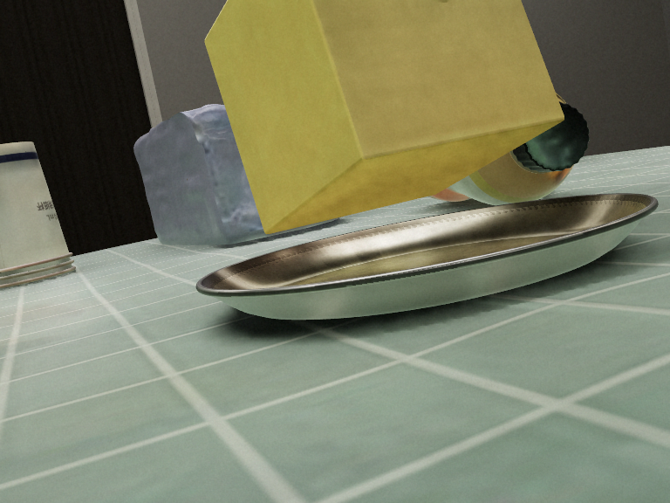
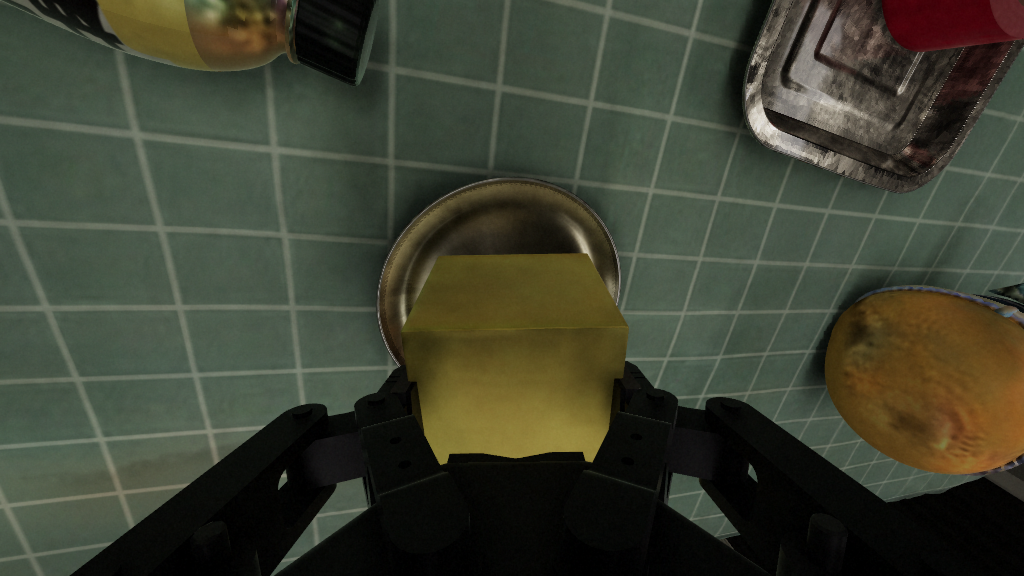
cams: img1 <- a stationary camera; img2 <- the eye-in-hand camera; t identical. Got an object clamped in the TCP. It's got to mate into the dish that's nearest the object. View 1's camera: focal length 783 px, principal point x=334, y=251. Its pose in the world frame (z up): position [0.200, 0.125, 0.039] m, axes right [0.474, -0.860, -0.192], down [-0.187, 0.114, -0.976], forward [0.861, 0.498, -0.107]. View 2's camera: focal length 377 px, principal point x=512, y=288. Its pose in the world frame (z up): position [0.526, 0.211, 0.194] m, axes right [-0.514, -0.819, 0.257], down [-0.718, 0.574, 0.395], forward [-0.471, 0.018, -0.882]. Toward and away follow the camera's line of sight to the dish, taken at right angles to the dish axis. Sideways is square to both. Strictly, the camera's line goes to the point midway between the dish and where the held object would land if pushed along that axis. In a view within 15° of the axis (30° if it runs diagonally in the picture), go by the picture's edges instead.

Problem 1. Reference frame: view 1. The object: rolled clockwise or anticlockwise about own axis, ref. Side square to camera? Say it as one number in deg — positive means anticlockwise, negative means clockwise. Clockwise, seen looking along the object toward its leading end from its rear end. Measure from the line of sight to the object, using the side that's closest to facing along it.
+35.3
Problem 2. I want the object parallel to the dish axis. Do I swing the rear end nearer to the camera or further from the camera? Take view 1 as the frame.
nearer
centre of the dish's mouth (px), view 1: x=418, y=238
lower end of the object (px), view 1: x=407, y=181
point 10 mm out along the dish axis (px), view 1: x=412, y=206
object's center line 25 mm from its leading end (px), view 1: x=381, y=106
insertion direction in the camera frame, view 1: [0.19, 0.98, 0.11]
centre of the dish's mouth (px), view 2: x=507, y=305
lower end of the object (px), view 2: x=513, y=319
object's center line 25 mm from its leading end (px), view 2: x=513, y=346
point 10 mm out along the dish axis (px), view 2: x=511, y=313
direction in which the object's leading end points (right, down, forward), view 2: [-0.01, -0.41, 0.91]
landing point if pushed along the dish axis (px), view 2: x=504, y=304
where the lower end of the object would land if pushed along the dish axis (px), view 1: x=417, y=238
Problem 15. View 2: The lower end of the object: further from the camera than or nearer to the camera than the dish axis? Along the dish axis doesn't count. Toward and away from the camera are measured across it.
nearer
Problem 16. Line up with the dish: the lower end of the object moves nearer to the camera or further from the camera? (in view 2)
further
